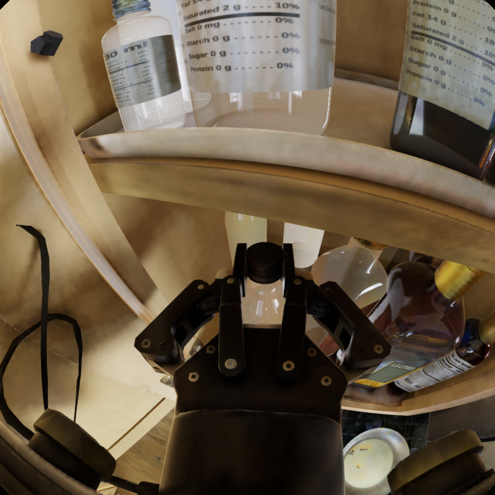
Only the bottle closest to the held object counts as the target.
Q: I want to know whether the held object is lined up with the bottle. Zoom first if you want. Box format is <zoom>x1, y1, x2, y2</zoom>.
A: <zoom>200, 230, 300, 330</zoom>
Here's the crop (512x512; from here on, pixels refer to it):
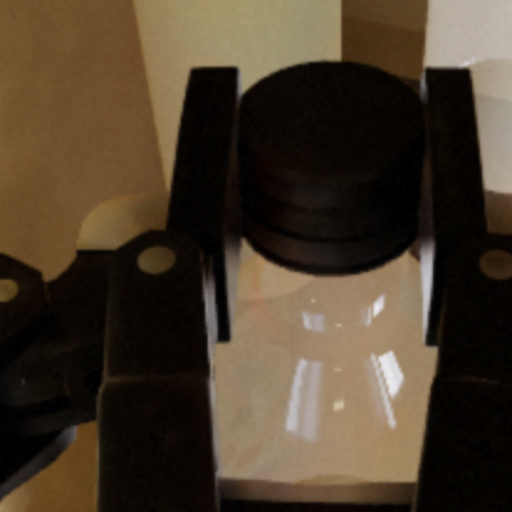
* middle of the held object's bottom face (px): (331, 210)
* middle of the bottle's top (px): (332, 226)
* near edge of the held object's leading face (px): (330, 277)
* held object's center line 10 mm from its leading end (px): (330, 161)
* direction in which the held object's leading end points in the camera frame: [0.05, 0.81, 0.59]
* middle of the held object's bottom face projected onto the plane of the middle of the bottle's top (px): (331, 228)
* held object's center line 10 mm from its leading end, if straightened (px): (331, 172)

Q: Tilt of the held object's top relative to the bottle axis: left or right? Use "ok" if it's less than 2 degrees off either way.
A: ok

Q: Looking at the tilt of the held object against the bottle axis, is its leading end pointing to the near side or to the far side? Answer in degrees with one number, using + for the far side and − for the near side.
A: -13
